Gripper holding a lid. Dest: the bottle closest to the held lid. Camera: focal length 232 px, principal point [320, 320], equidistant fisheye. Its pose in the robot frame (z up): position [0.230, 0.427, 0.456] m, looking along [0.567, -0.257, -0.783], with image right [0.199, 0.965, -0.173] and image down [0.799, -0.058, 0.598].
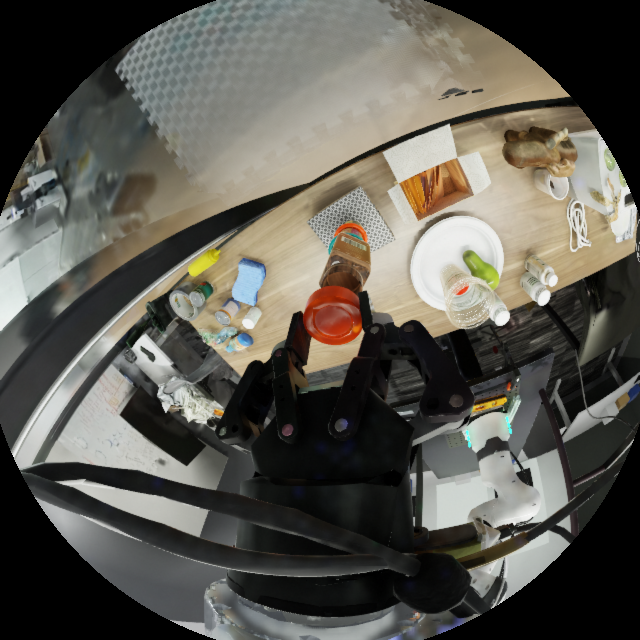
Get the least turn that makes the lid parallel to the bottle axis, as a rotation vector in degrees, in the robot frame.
[4, 2, 0]
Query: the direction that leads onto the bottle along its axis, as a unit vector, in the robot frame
[0.00, 0.00, -1.00]
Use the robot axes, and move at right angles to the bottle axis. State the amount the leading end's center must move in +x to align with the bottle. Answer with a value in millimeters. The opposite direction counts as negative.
0.4
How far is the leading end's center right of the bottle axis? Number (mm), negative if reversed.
-2.2
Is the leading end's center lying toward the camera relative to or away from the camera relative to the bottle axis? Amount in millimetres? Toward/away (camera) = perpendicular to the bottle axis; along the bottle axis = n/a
0.3 mm away
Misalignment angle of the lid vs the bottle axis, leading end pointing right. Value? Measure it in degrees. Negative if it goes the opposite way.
-2.7
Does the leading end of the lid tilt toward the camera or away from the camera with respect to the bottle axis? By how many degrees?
3.1° away
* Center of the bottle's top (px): [341, 289]
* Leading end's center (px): [334, 311]
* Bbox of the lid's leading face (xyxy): [305, 285, 363, 334]
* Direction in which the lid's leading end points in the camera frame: [0.12, -0.56, 0.82]
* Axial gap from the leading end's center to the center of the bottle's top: 35.6 mm
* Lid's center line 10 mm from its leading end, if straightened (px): [332, 319]
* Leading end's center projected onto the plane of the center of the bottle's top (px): [339, 288]
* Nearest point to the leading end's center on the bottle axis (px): [337, 311]
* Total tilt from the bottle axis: 4.1°
